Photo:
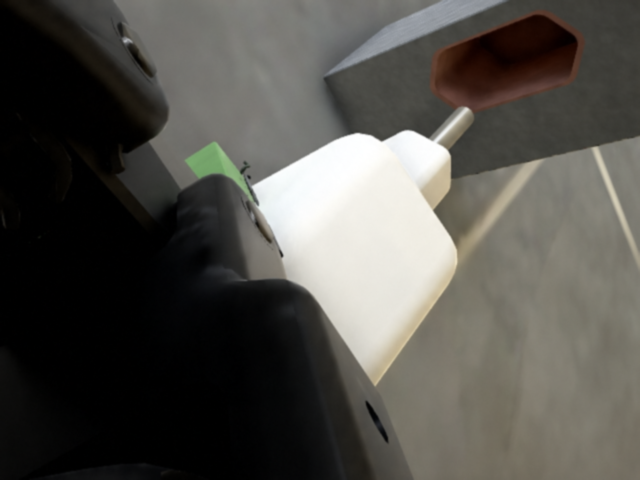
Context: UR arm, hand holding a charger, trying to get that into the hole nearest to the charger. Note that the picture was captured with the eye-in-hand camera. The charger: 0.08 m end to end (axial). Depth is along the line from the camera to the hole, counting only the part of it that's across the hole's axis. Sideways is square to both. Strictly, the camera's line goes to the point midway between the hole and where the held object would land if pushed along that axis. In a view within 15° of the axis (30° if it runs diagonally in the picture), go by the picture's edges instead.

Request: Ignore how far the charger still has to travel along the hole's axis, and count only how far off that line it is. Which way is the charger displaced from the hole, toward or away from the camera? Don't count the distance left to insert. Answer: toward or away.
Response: away

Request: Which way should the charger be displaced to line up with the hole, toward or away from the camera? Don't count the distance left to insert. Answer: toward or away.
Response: toward

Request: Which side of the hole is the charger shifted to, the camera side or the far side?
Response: The far side, 6.0 mm.

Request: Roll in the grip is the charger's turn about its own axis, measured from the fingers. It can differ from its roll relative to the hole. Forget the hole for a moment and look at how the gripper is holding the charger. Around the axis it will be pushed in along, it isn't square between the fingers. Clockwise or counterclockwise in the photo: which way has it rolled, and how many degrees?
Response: counterclockwise, 8 degrees

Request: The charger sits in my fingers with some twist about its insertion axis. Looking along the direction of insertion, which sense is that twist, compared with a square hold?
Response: Counterclockwise

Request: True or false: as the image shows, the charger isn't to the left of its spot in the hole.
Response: False

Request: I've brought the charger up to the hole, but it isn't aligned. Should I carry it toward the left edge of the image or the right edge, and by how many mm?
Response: The right edge, 1.6 mm

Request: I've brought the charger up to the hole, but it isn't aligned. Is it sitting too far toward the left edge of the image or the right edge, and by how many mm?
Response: The left edge, 1.6 mm
